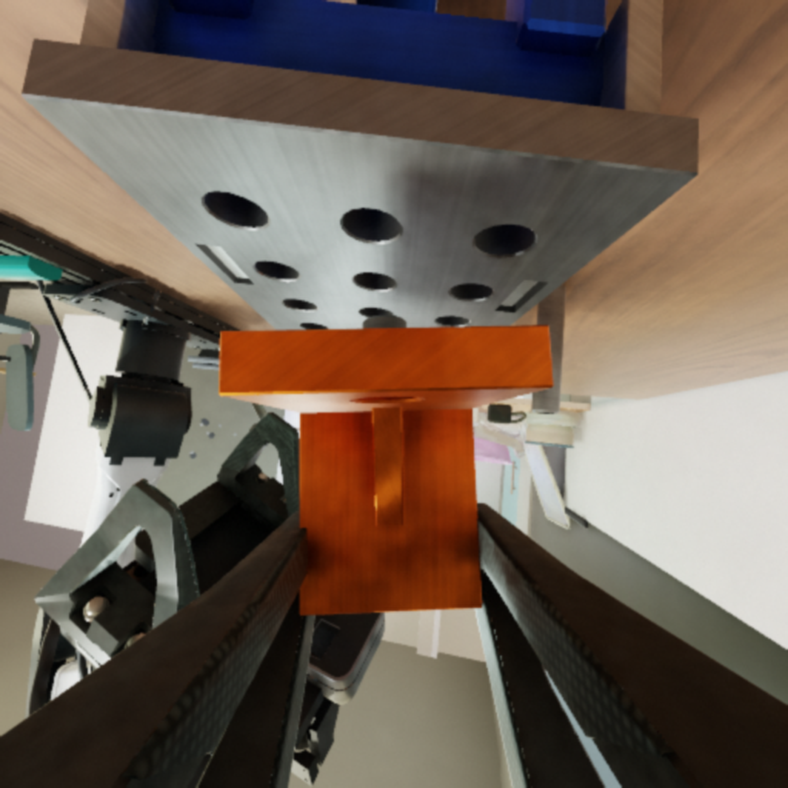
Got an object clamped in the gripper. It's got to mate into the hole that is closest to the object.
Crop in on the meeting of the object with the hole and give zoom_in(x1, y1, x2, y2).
zoom_in(290, 230, 590, 530)
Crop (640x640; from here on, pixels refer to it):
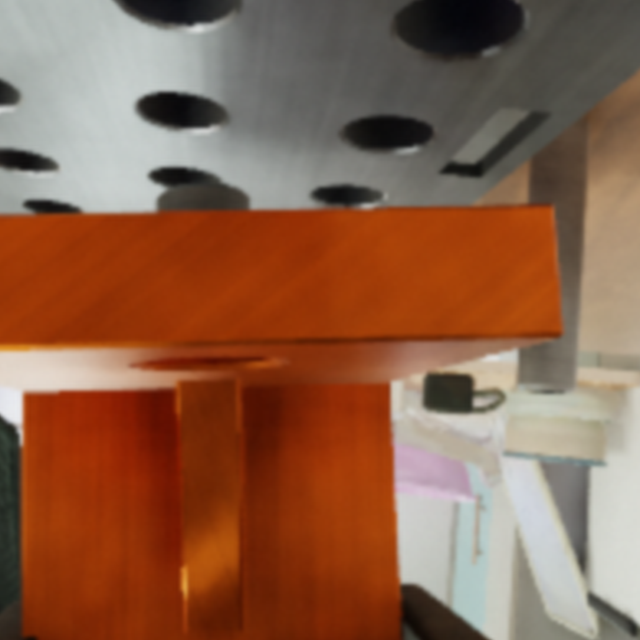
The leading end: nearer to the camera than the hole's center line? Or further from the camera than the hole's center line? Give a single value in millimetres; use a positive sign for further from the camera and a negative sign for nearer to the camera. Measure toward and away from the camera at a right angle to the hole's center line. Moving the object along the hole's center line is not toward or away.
-6.6
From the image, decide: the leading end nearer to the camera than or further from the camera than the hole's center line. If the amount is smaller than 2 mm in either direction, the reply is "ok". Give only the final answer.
Nearer
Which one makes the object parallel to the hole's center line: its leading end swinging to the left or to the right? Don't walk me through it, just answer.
Right
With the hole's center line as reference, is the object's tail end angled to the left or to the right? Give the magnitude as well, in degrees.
7.2 degrees right
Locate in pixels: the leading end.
(203,196)
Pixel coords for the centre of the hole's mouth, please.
(182,113)
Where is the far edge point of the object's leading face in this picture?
(200,209)
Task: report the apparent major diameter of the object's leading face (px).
94
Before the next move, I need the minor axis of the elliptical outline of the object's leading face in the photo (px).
29
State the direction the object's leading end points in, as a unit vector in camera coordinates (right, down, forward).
[-0.03, -0.99, 0.10]
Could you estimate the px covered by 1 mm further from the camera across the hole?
3.5
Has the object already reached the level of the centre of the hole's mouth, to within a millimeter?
No
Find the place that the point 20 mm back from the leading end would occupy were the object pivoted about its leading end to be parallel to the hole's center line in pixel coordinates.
(183,384)
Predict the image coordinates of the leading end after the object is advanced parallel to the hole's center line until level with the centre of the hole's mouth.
(213,92)
